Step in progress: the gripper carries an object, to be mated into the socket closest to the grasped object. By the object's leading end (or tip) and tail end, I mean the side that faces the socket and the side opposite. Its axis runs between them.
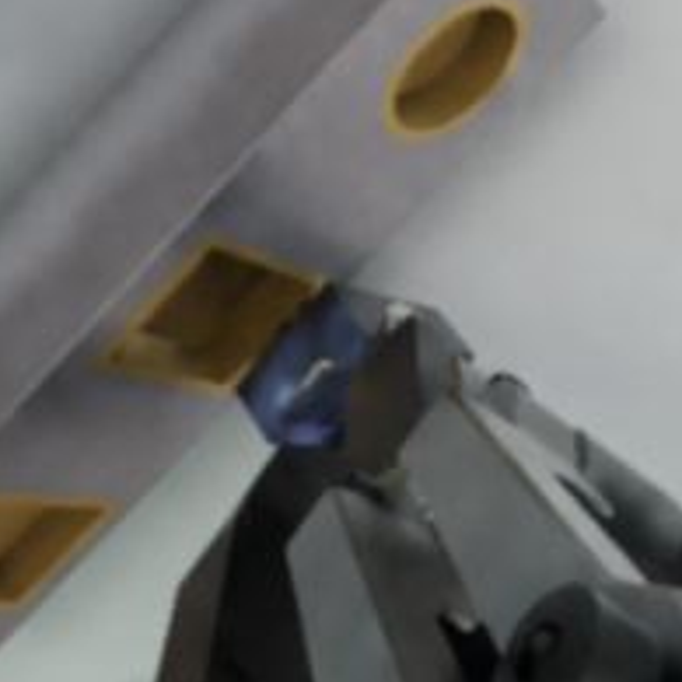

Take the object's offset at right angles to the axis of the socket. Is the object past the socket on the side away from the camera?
Yes

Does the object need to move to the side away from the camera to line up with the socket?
No

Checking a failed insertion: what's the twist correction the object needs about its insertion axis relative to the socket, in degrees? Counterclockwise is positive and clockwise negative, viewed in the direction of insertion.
-6.6°

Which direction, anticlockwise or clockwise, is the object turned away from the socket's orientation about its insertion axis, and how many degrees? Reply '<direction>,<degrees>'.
anticlockwise,6.6

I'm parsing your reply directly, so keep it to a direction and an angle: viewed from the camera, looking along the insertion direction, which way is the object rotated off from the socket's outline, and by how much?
counterclockwise 6.6°

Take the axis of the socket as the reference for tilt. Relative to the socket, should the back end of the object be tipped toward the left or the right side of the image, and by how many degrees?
Toward the right side, 2.1 degrees

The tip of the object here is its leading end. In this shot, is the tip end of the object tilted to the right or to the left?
It's tilted to the right.

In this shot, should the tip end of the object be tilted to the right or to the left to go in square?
It should be tilted to the left.

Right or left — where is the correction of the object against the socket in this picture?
Left

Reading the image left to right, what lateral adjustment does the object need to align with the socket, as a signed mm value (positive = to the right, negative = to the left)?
-10.7 mm

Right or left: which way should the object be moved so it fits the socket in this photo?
left

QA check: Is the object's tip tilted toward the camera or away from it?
The tip is tilted 3.4° away from the camera.

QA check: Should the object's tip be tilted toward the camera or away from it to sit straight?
The tip should be tilted 3.4° toward the camera.
